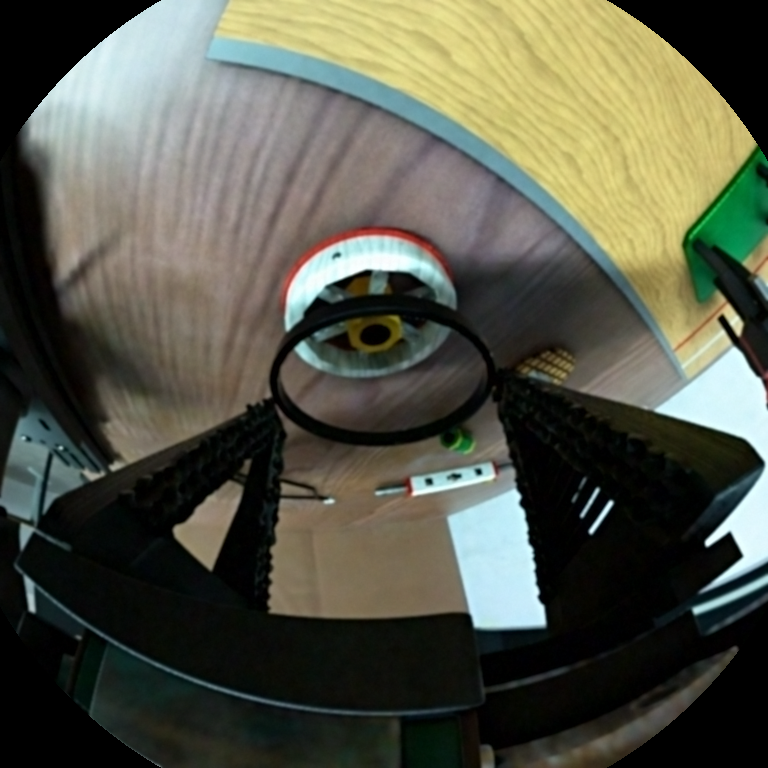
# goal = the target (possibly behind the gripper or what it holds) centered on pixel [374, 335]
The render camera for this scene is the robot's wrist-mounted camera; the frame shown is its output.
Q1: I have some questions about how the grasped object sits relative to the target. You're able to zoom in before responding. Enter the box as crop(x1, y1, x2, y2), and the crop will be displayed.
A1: crop(170, 200, 530, 560)
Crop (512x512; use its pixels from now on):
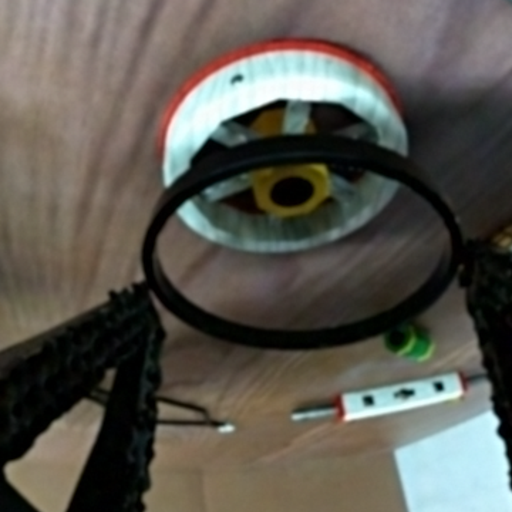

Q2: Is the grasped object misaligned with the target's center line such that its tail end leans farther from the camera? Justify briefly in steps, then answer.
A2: If it were straight, the grasped object would be seen about 57° from end-on
It's seen about 53° from end-on
Its tail end leans 57 - 53 = 4° closer to the camera, so its leading end points farther from the camera
=> No

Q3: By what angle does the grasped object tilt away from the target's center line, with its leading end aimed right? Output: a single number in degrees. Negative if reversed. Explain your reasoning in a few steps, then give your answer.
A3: Leading end at (302, 260)
10 mm back along its center line: (304, 296)
If it were straight, that would be at (309, 297)
The difference has a component of 5.1 px left
At about 4.59 px/mm, that's 5.1 / 4.59 = 1.1 mm
Its tail end leans asin(1.1 / 10) = 6° that way, so its leading end points right
=> 6
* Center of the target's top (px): (291, 192)
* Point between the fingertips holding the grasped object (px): (305, 286)
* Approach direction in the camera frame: [-0.16, -0.82, 0.54]
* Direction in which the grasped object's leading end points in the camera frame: [-0.04, -0.80, 0.60]
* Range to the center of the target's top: 11.3 cm
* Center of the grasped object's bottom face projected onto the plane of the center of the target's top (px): (289, 193)
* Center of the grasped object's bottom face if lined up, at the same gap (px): (304, 259)
